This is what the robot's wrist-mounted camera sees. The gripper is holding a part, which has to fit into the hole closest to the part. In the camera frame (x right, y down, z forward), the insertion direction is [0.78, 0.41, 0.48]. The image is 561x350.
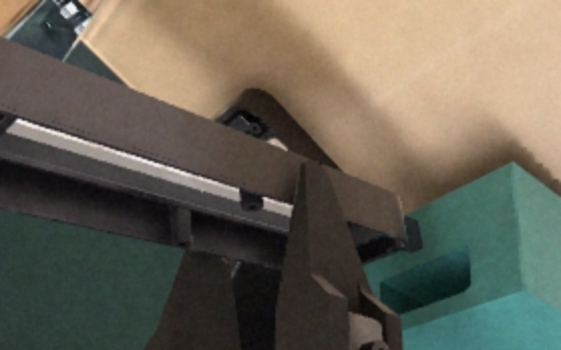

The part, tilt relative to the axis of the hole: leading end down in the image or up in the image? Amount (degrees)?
Up, 8°
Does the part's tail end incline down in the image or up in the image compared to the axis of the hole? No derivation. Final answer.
Down
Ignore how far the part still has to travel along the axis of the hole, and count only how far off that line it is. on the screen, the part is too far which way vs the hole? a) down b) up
b
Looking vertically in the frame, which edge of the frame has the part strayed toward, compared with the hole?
The top edge
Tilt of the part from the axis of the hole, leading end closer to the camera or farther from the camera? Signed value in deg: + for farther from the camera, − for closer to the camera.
15
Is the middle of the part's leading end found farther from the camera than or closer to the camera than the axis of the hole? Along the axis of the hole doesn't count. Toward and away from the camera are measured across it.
Farther
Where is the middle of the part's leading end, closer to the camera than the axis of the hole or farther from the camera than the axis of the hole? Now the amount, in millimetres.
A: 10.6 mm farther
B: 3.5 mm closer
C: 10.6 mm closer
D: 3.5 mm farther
D
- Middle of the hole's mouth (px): x=422, y=284
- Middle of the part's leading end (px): x=384, y=248
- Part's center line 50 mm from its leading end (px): x=248, y=209
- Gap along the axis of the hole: 14.7 mm
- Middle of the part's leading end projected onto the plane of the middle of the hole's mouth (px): x=421, y=269
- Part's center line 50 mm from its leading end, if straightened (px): x=235, y=165
